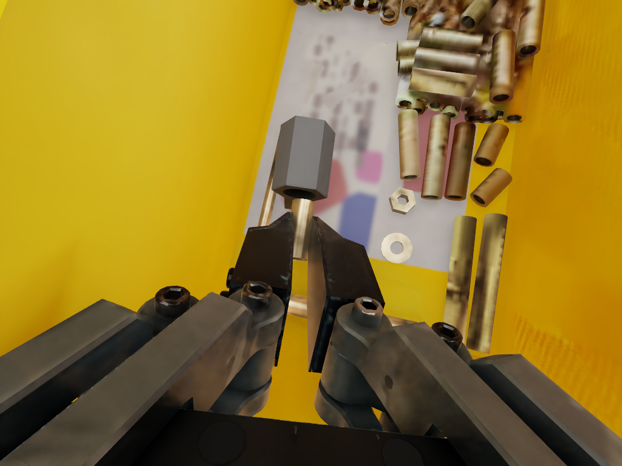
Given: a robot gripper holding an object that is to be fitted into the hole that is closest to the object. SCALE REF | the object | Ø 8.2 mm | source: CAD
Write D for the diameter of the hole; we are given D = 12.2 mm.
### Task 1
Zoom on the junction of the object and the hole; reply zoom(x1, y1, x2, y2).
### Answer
zoom(230, 150, 360, 280)
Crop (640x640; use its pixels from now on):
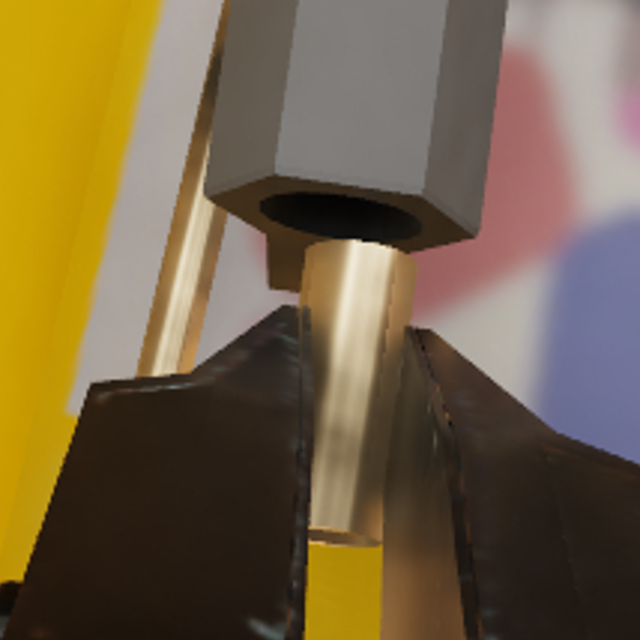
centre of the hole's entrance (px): (341, 218)
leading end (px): (361, 259)
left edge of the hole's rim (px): (257, 206)
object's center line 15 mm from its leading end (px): (334, 458)
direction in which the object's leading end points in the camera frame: [0.12, -0.97, 0.23]
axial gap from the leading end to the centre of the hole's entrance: 3.0 mm
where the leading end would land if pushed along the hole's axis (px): (366, 221)

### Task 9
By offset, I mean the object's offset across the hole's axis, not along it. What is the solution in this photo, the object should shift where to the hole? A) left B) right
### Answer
A

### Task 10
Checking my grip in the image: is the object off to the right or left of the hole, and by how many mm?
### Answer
Right, 1.9 mm

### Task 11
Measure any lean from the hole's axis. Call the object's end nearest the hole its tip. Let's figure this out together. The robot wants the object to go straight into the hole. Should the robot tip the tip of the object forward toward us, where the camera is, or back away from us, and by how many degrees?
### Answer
Forward toward us, 4 degrees.

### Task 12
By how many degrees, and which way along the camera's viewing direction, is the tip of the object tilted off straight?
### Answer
4° away from the camera
